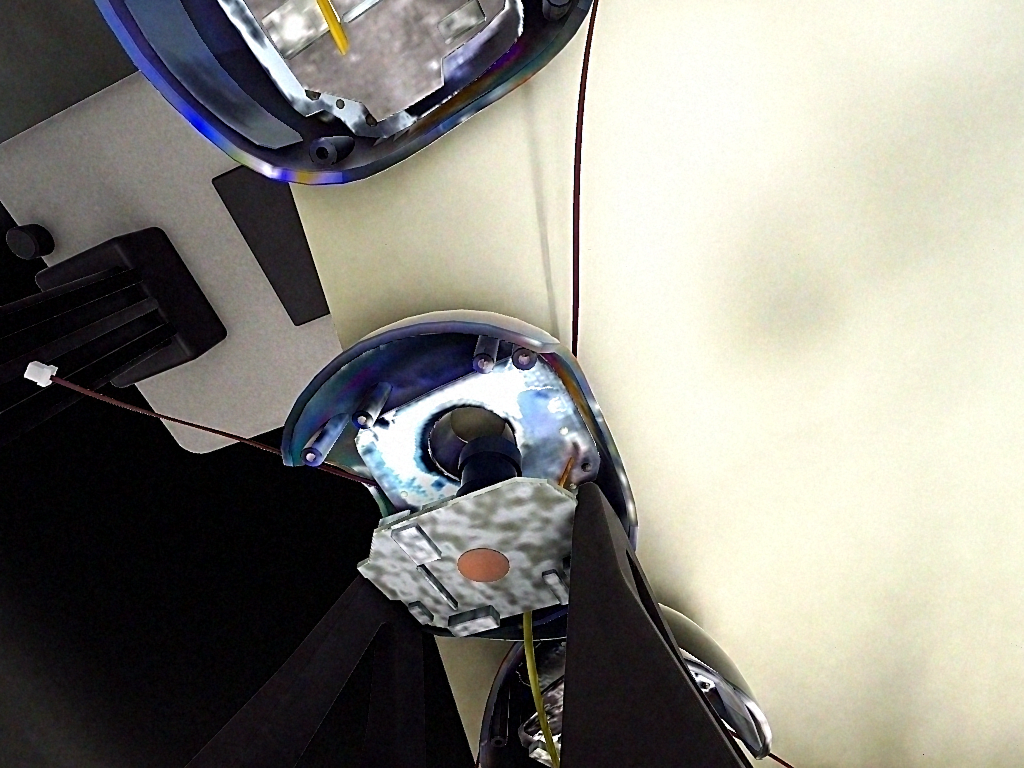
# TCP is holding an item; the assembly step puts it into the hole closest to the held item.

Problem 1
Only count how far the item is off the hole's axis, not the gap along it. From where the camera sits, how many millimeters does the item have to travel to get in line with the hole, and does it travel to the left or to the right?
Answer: 5.3 mm, to the left

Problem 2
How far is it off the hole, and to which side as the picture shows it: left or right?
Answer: 5.3 mm to the right

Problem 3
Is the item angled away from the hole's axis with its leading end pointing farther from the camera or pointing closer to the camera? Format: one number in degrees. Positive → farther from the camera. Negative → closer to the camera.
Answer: -9

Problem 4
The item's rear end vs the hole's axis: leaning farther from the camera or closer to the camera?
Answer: Farther

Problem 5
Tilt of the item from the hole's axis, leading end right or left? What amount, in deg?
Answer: 3 deg left

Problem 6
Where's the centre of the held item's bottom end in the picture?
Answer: (491, 458)

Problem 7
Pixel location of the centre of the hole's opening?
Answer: (472, 446)

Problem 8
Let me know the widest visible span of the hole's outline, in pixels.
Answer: 89

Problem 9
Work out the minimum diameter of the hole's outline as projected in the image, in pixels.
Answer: 75

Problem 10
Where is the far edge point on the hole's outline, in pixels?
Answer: (466, 483)

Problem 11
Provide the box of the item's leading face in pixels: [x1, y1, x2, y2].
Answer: [460, 434, 521, 480]

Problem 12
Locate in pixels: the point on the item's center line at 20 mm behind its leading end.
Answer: (486, 517)

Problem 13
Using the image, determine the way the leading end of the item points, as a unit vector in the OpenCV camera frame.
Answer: [0.02, -0.57, 0.82]

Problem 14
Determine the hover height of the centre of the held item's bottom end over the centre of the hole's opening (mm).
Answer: 5.2

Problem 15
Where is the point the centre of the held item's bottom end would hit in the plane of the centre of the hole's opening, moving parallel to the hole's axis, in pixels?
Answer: (492, 447)
